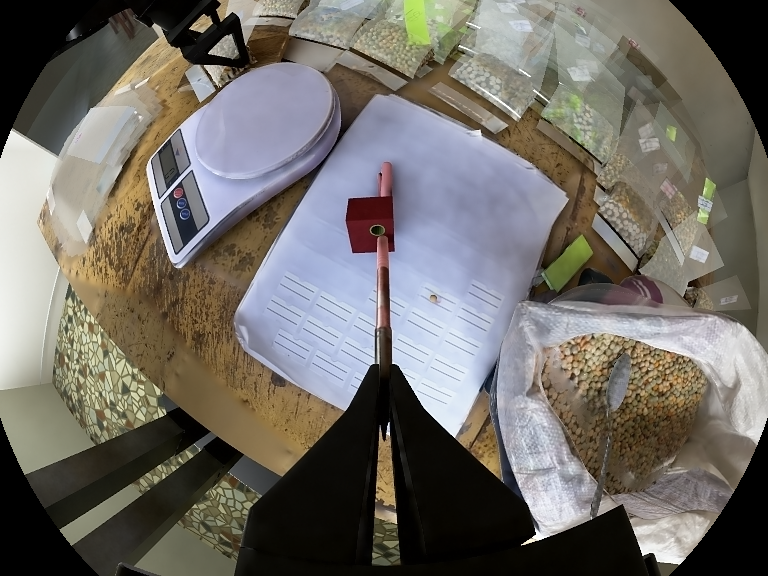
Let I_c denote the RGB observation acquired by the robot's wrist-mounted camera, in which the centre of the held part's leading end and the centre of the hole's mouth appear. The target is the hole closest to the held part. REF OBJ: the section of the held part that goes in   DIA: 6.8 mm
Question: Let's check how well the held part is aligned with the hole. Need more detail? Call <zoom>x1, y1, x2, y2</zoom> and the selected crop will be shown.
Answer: <zoom>340, 200, 440, 300</zoom>
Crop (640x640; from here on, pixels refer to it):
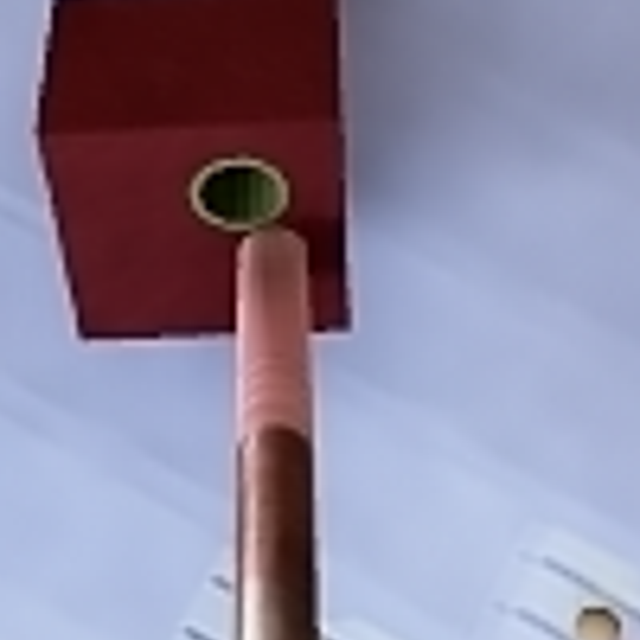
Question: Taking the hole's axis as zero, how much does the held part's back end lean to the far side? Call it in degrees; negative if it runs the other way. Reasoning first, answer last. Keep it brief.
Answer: If it were straight, the held part would be seen about 46° from end-on
It's seen about 35° from end-on
Its back end leans 46 - 35 = 11° to the near side, so its leading end points to the far side
=> -11
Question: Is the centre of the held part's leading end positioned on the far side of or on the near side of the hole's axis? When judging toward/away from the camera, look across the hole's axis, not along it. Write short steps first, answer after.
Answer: Leading end at [273, 247], hole at [239, 194]
Gap along the axis ≈ 1.4 mm
Pushed straight in, it lands at [273, 238]
Its miss has a component of 43.7 px to the far side
Scale that way ≈ 6.97 px/mm
Offset = 43.7 / 6.97 = 6.3 mm
=> far side
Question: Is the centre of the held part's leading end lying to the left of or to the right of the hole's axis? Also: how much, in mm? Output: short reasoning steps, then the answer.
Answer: Leading end at [273, 247], hole at [239, 194]
Gap along the axis ≈ 1.4 mm
Pushed straight in, it lands at [273, 238]
Its miss has a component of 34.9 px right
Scale that way ≈ 9.96 px/mm
Offset = 34.9 / 9.96 = 3.5 mm
=> 3.5 mm right
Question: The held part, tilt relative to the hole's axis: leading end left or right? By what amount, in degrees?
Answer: 0°
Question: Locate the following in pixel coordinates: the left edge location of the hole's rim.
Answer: [197, 194]
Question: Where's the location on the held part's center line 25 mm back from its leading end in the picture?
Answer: [274, 408]
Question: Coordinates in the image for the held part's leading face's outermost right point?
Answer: [307, 248]
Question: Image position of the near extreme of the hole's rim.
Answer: [239, 164]
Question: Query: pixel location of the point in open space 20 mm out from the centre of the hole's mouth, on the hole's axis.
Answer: [236, 346]
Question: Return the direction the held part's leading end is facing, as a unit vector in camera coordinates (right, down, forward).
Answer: [-0.01, -0.71, 0.70]
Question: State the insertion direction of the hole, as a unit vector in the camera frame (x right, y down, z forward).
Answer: [0.00, -0.83, 0.55]
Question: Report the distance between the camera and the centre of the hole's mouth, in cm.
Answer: 17.8 cm
